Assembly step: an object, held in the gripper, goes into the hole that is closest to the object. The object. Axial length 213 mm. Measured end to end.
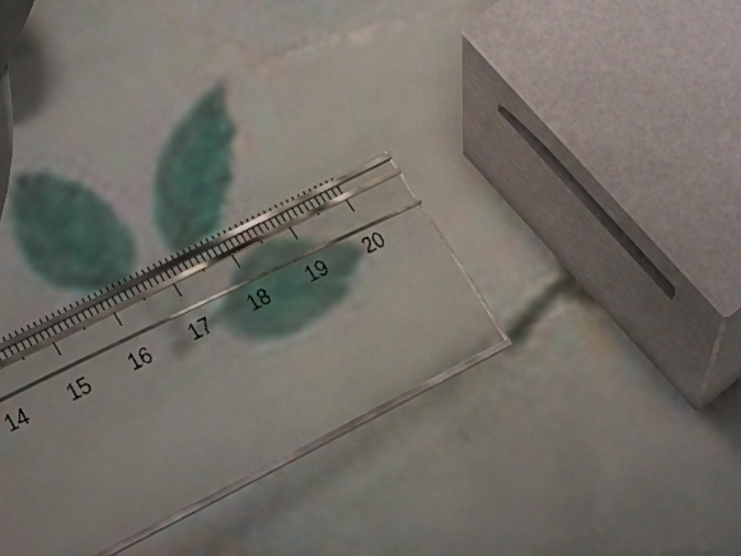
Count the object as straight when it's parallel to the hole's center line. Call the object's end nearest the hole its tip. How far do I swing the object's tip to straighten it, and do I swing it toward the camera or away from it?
5°, toward the camera
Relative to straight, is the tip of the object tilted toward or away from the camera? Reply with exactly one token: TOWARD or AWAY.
AWAY
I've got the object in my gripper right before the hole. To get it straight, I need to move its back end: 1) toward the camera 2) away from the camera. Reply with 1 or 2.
2
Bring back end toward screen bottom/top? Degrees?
Toward screen bottom, 10°
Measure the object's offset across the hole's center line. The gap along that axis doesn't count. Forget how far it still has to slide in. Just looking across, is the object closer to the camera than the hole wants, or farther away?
farther away
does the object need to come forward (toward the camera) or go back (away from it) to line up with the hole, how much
forward, 2.8 mm
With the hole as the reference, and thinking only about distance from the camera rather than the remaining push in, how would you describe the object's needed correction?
Closer to the camera
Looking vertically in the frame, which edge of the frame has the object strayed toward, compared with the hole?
The top edge
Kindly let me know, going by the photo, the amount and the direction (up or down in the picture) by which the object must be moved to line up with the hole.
Down, 6.9 mm
